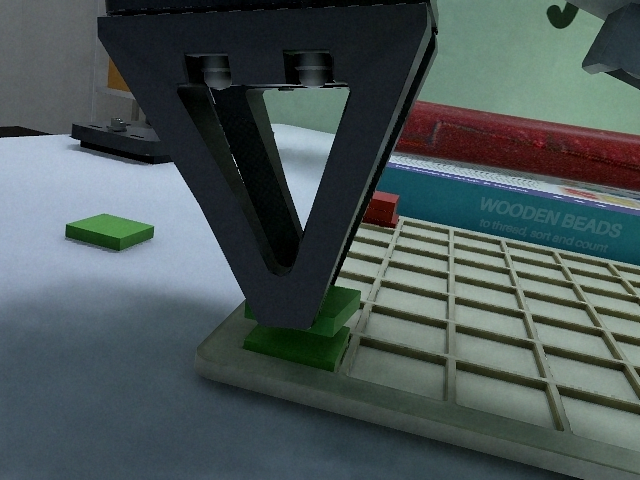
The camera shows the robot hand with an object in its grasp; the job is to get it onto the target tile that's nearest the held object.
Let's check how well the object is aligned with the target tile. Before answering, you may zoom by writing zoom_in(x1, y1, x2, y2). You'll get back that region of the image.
zoom_in(210, 230, 380, 400)
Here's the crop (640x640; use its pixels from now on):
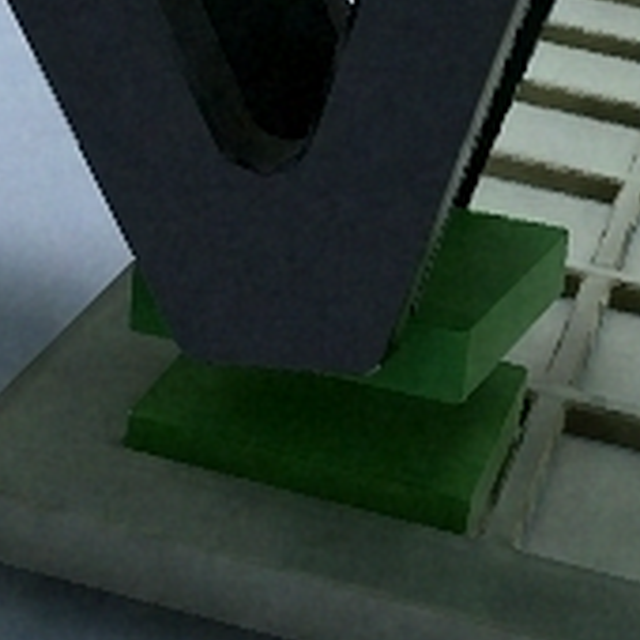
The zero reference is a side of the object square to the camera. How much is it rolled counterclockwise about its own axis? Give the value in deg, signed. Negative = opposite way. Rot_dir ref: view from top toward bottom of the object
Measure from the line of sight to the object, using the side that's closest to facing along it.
-20
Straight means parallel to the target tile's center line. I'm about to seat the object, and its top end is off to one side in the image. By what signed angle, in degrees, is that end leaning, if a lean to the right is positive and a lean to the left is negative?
-4°
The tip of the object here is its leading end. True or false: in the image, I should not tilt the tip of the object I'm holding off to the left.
False
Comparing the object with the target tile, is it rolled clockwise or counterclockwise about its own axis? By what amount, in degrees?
Clockwise, 8°
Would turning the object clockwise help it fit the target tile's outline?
No.
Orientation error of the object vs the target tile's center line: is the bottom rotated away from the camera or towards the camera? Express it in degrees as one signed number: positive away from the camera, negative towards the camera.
-1
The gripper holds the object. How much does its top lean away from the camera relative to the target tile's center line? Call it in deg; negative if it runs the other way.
+1
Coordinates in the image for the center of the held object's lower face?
x=354, y=311
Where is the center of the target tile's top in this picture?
x=340, y=388
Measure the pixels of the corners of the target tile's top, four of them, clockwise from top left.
x=228, y=291, x=532, y=365, x=472, y=502, x=123, y=413
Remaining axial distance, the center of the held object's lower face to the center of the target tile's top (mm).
6.4 mm
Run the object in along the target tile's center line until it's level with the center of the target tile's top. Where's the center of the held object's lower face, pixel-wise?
x=341, y=389
